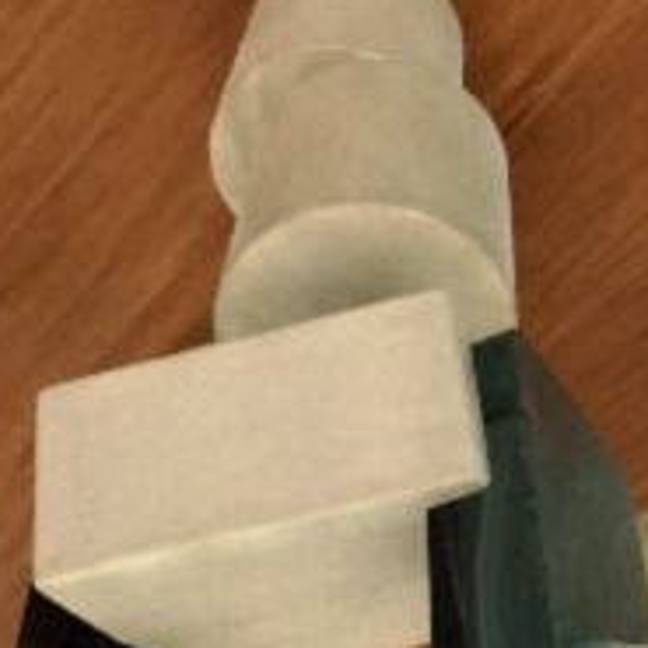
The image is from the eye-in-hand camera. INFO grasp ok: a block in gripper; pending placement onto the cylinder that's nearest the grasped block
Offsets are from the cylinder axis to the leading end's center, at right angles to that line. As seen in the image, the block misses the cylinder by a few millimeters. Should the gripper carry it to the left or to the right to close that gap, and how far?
To the right, 4.3 mm

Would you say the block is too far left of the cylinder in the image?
Yes

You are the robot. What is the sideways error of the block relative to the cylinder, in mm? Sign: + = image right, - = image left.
-4.3 mm

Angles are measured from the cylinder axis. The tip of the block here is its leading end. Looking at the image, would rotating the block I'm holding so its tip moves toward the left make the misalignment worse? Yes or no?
Yes

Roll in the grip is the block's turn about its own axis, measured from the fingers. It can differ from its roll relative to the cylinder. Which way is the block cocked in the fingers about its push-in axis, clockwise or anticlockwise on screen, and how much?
clockwise, 15°

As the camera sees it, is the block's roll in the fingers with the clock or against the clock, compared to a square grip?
with the clock

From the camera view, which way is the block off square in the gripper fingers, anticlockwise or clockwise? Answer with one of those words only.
clockwise

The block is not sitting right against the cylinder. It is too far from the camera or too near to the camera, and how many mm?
Too near to the camera, by 5.4 mm.

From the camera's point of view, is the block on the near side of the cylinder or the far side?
The near side.

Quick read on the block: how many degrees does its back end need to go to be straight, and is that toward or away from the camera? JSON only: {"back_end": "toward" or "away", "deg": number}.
{"back_end": "toward", "deg": 18}
